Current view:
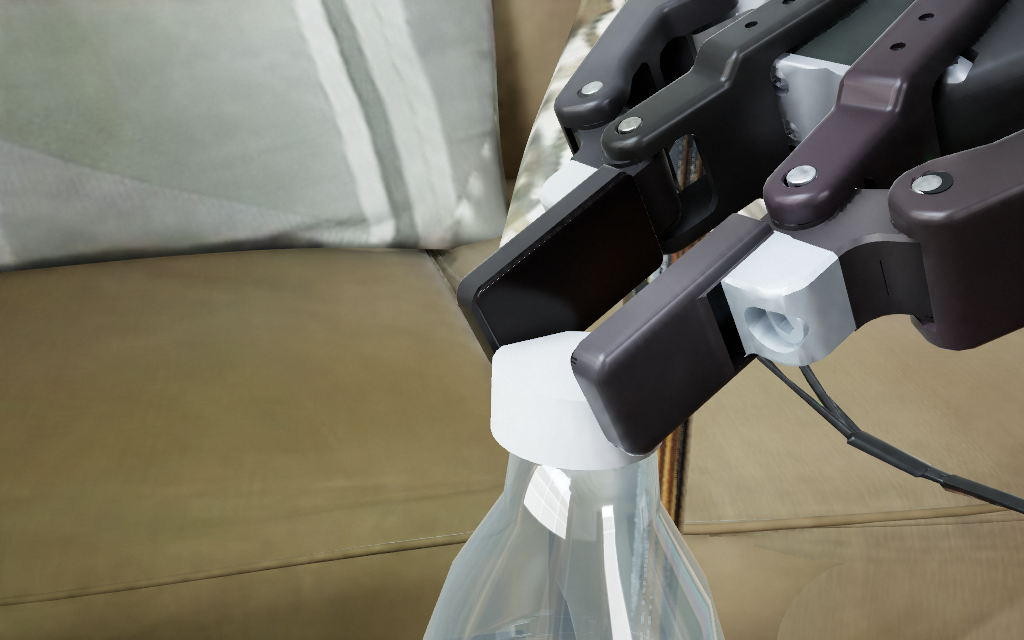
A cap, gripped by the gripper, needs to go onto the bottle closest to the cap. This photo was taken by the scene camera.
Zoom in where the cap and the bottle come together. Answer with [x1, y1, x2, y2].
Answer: [430, 320, 700, 590]
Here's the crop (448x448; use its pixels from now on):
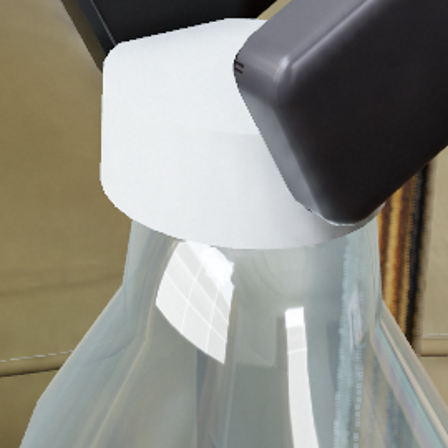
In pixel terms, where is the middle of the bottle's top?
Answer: [255, 199]
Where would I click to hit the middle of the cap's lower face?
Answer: [243, 179]
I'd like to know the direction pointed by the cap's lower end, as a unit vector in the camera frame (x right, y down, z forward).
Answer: [-0.03, 0.93, 0.35]
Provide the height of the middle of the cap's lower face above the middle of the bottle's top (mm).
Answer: 2.8
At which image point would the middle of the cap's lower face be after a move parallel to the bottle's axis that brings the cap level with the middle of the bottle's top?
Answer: [242, 203]
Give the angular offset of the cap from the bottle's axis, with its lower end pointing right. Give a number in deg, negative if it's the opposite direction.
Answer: -1
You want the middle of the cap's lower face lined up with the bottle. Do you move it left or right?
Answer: right
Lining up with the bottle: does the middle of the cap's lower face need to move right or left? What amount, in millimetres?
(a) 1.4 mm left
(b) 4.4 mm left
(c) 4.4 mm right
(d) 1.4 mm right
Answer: d
